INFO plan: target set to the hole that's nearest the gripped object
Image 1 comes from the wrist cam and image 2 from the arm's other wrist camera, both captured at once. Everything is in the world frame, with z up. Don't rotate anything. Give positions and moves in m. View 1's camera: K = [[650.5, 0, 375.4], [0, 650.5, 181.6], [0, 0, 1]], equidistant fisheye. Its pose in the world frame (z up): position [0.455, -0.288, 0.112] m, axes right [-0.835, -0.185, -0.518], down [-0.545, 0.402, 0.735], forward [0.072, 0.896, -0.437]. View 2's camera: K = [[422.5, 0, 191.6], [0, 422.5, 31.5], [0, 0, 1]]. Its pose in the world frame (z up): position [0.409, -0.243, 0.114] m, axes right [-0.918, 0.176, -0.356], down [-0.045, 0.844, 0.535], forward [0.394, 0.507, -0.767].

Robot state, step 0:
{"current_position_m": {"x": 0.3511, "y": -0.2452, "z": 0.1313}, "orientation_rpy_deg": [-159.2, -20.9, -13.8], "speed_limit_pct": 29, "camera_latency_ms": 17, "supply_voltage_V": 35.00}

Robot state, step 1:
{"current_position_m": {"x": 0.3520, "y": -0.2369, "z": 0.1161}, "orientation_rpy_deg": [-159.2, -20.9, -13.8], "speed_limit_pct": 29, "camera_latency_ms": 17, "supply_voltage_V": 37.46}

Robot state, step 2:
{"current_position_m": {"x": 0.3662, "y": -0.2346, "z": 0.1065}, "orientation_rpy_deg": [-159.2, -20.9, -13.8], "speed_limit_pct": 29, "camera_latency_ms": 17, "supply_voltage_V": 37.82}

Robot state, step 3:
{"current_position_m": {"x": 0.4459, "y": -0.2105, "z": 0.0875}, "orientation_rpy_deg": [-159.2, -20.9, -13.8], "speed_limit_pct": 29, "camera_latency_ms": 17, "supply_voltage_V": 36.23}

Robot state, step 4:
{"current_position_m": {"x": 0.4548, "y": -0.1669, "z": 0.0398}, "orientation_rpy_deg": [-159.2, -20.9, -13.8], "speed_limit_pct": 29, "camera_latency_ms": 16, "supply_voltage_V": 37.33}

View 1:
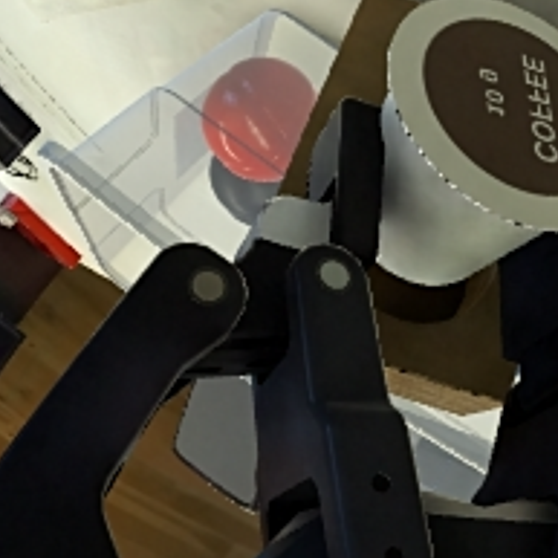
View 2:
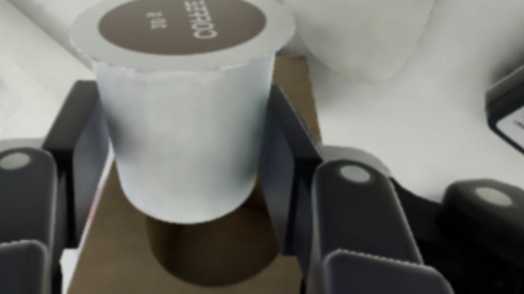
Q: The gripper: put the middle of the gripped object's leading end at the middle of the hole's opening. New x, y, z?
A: {"x": 0.4503, "y": -0.1476, "z": 0.0379}
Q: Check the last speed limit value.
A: 29%
